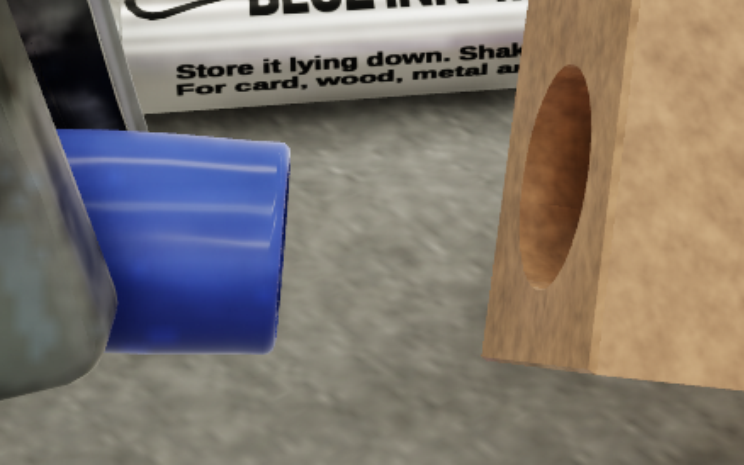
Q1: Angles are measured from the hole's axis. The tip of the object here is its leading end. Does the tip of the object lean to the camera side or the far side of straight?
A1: It leans to the camera side, by 10°.
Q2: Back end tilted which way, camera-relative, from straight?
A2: Away from the camera.
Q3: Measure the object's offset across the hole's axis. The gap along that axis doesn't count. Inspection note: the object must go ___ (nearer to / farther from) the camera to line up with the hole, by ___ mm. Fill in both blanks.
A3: Nearer to, 1.2 mm
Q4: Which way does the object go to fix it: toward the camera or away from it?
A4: Toward the camera, 1.2 mm.
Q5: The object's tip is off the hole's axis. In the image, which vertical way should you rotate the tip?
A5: Down
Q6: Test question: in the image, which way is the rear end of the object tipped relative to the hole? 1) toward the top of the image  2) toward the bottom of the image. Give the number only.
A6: 2
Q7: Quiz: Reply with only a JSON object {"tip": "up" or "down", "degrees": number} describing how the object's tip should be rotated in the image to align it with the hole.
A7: {"tip": "down", "degrees": 5}
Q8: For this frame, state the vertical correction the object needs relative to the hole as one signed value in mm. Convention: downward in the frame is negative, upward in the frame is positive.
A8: +8.9 mm
